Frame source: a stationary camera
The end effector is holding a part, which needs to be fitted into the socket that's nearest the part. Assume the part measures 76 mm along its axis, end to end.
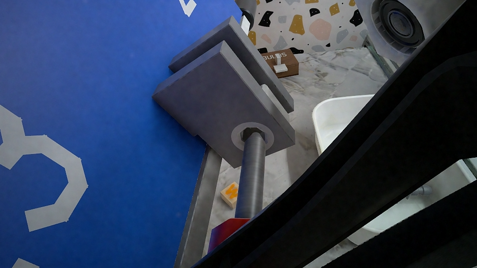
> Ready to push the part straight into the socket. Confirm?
No. Move the part 1.1 mm to the left and 7.9 mm further from the camera. Then guide it straight in.
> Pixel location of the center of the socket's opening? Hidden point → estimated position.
(252, 138)
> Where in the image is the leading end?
(256, 134)
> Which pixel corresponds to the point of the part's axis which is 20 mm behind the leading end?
(251, 181)
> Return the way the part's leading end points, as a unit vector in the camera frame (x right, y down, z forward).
[0.11, -0.67, 0.74]
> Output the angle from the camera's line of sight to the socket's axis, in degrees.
44
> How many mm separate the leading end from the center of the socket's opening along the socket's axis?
6.2 mm
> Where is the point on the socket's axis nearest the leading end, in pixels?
(251, 150)
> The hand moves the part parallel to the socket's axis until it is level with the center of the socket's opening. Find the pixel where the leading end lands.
(257, 122)
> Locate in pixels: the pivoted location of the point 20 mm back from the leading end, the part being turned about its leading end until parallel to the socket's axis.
(251, 182)
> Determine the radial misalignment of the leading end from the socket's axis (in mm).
8.0
